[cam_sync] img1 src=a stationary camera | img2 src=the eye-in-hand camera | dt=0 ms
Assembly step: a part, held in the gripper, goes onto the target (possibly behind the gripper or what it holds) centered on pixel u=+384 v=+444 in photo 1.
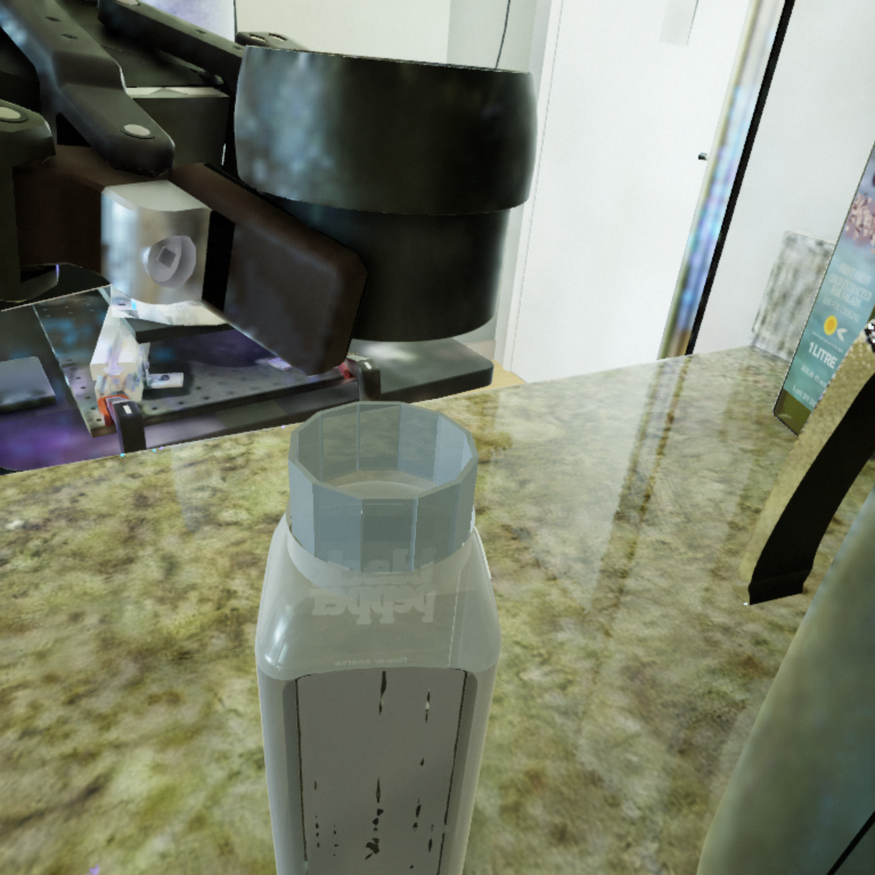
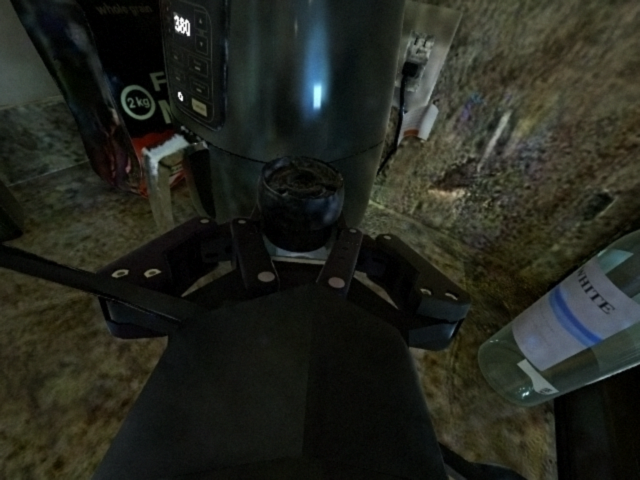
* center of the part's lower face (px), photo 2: (297, 229)
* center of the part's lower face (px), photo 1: (381, 298)
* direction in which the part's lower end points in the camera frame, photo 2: [-0.13, 0.71, 0.69]

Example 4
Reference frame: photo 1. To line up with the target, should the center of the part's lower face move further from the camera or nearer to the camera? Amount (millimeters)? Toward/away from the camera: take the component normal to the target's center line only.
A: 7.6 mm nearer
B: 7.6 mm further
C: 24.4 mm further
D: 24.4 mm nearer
A

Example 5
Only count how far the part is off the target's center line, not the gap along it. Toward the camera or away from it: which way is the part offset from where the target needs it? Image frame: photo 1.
Away

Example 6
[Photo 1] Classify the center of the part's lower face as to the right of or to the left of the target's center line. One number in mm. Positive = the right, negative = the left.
-1.6

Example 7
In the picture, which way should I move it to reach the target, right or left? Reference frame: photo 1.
right
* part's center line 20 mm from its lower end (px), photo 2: (300, 206)
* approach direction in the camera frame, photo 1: [-0.07, 0.86, 0.51]
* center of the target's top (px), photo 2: (302, 252)
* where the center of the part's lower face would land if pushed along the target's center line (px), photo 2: (294, 257)
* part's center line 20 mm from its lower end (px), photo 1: (385, 195)

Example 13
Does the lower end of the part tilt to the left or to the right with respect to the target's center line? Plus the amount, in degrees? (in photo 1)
1 degree left
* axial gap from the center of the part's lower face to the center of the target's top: 29.9 mm
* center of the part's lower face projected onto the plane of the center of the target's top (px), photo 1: (377, 426)
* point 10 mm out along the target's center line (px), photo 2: (303, 244)

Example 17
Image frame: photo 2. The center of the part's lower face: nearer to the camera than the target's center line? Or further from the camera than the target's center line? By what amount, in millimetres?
5.8 mm nearer
